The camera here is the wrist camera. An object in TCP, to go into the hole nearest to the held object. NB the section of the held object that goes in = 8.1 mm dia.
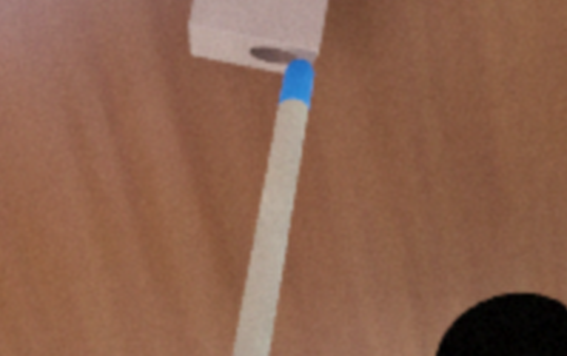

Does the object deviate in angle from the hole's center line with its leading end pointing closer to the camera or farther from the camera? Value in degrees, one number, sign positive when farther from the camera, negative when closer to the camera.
24
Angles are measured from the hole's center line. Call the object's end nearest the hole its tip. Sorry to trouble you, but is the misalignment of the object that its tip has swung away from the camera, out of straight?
Yes
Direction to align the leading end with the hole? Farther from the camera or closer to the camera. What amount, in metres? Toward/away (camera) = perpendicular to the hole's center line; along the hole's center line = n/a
Can't tell exactly from this view: probably between 0.0080 m closer and 0.0030 m farther. A closer look or another angle would help.
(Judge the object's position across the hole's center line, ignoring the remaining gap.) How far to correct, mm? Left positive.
7.7 mm
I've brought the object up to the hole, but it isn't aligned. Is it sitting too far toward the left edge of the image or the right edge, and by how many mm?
The right edge, 7.7 mm
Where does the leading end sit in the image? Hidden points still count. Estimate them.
x=300, y=66
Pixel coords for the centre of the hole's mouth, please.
x=273, y=55
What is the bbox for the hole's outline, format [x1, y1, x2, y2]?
[249, 46, 298, 64]
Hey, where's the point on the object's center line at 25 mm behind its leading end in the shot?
x=287, y=140
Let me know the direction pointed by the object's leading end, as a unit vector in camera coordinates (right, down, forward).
[0.15, -0.85, 0.50]
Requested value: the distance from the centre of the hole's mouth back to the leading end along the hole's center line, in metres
0.0015
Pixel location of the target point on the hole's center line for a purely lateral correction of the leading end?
x=272, y=60
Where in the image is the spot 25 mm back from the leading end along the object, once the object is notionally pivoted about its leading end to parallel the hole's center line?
x=284, y=156
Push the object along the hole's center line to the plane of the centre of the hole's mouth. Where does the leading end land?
x=301, y=61
